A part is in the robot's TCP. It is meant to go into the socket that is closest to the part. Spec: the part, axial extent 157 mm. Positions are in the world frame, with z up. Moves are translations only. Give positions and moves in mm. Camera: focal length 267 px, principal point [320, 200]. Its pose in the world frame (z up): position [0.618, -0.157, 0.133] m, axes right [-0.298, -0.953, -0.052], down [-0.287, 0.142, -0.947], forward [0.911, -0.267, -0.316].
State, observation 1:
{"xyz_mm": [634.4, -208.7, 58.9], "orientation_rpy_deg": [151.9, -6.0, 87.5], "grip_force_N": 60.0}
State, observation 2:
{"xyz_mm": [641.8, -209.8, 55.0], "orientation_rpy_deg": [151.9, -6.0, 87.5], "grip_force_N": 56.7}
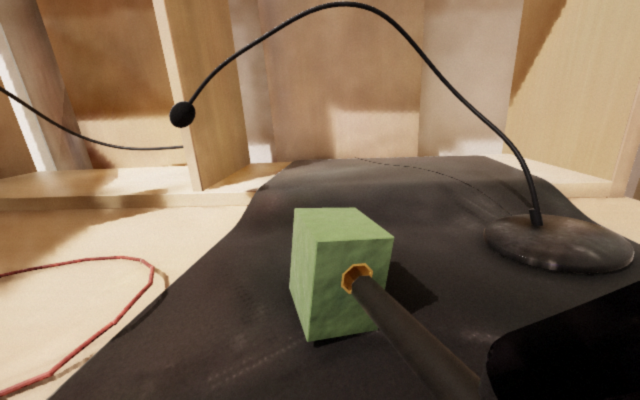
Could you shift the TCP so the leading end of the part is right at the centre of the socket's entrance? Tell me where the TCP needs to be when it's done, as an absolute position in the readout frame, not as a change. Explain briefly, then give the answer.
Now at [641.8, -209.8, 55.0]
Move by [3.4, 1.5, 3.3]
x: 641.8 + 3.4 = 645.2
y: -209.8 + 1.5 = -208.3
z: 55.0 + 3.3 = 58.3
=> [645.2, -208.3, 58.3]
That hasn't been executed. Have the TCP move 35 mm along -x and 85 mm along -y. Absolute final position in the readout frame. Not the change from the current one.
[606.8, -294.8, 55.0]
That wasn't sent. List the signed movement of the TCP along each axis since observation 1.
[7.4, -1.1, -3.9]
